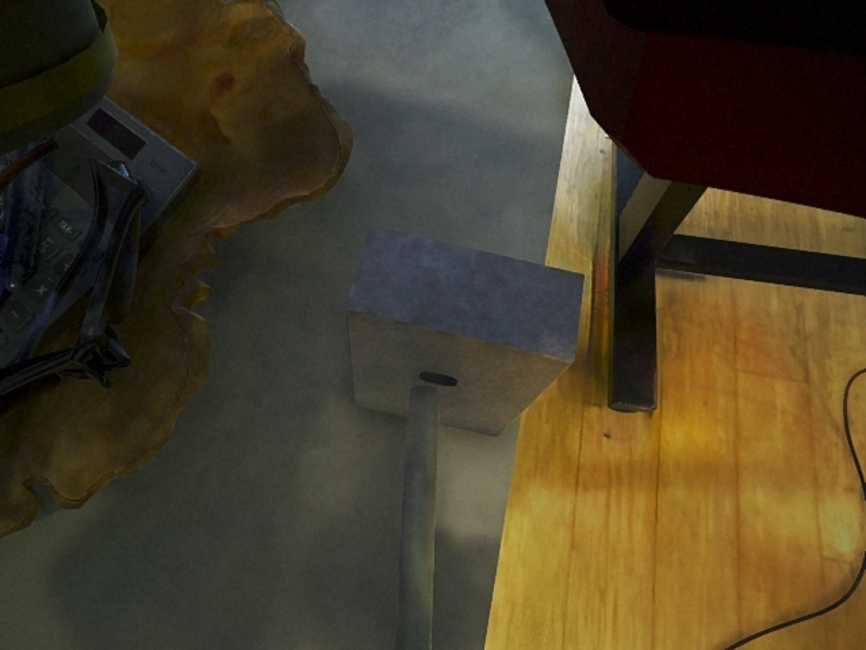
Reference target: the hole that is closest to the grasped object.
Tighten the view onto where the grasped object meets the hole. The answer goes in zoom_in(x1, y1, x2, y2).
zoom_in(330, 340, 490, 500)
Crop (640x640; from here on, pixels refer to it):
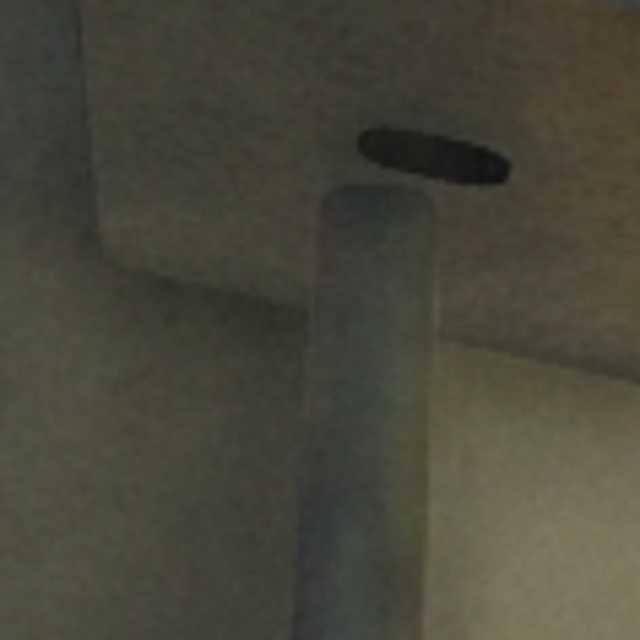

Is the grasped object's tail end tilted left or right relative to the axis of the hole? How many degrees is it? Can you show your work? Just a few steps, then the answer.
Leading end at (378, 206)
30 mm back along its center line: (361, 537)
If it were straight, that would be at (302, 555)
The difference has a component of 54.5 px right
At about 12.54 px/mm, that's 54.5 / 12.54 = 4.3 mm
Its tail end leans asin(4.3 / 30) = 8° that way, so its leading end points left
Answer: 8° right

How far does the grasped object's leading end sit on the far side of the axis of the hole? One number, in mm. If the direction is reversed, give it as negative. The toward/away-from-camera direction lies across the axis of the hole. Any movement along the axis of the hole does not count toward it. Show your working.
Leading end at (378, 206), hole at (433, 157)
Gap along the axis ≈ 5.3 mm
Pushed straight in, it lands at (390, 148)
Its miss has a component of 0.0 px towards the camera
Scale that way ≈ 3.51 px/mm
Offset = 0.0 / 3.51 = 0.0 mm
Answer: 0.0

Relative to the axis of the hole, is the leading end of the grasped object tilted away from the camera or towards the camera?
away
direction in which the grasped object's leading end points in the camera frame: [0.03, -0.80, 0.61]
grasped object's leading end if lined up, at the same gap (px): (421, 216)
